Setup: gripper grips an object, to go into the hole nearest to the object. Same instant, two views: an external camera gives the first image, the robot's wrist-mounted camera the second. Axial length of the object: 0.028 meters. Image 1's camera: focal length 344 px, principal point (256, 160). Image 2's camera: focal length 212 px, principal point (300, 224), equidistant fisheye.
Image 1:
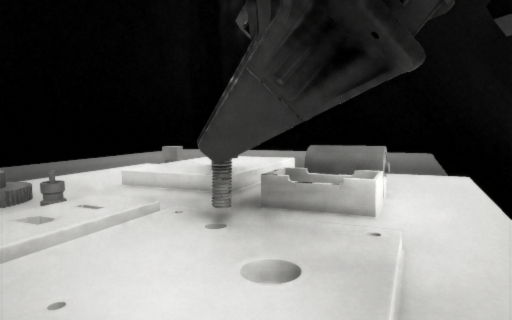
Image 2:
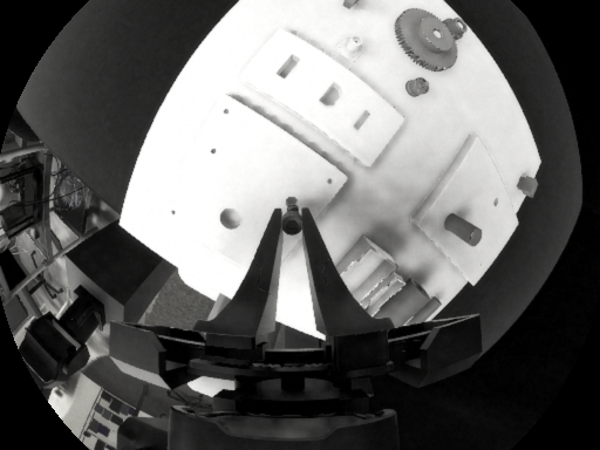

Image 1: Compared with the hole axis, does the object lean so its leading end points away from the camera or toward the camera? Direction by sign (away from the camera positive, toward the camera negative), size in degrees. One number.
1
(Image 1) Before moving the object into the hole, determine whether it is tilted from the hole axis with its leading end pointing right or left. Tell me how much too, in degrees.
Left, 2°
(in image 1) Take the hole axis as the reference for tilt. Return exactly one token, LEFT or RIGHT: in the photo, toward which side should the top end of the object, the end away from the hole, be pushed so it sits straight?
LEFT
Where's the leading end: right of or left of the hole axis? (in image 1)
Right
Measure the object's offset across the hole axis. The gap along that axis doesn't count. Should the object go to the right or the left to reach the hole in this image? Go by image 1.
The left
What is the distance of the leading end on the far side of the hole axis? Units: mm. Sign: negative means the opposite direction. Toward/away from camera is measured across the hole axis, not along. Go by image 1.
0.7
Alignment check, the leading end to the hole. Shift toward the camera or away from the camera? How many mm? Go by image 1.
Toward, 0.7 mm
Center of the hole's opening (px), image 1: (215, 225)
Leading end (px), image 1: (221, 205)
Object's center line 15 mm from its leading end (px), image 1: (222, 169)
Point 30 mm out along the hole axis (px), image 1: (213, 153)
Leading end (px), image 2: (292, 209)
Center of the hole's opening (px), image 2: (291, 202)
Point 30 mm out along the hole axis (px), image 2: (292, 216)
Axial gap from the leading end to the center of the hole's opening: 8.1 mm
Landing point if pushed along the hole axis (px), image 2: (292, 205)
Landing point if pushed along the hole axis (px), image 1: (221, 225)
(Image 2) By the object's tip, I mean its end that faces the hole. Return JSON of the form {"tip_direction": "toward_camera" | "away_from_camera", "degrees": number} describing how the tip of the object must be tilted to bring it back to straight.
{"tip_direction": "away_from_camera", "degrees": 2}
